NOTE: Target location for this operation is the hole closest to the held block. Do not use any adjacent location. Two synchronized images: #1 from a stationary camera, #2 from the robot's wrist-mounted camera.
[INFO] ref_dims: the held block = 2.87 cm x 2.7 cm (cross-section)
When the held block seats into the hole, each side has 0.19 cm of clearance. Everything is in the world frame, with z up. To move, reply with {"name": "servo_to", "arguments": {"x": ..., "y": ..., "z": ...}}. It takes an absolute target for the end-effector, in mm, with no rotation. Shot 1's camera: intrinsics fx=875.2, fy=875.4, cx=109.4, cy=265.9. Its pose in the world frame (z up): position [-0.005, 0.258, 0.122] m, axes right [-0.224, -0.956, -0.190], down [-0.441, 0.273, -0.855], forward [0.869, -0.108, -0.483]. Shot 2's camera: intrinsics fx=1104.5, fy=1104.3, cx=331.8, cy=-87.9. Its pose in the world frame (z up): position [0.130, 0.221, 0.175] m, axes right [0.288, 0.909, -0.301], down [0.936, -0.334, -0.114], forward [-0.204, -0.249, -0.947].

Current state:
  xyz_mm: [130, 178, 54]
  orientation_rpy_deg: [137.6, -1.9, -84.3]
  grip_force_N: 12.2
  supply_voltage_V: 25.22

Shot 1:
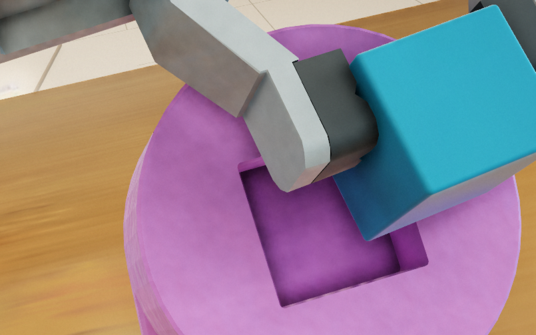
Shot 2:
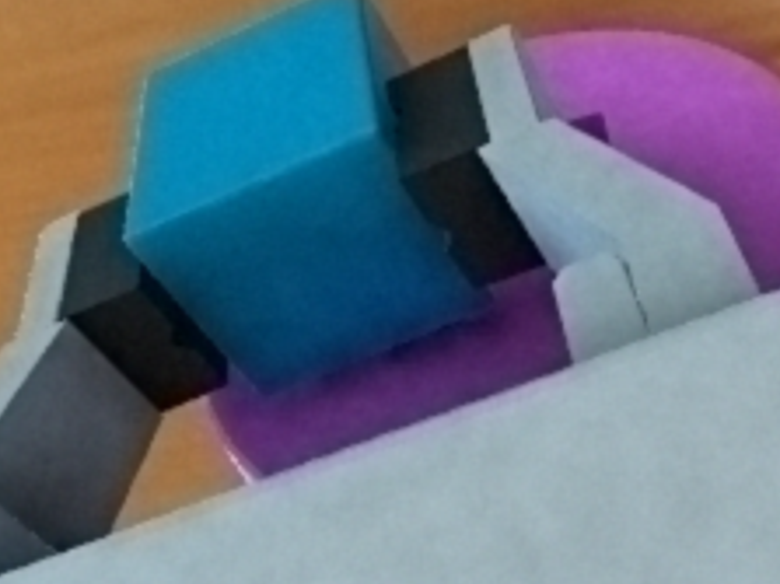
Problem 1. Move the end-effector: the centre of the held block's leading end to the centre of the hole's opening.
{"name": "servo_to", "arguments": {"x": 130, "y": 192, "z": 45}}
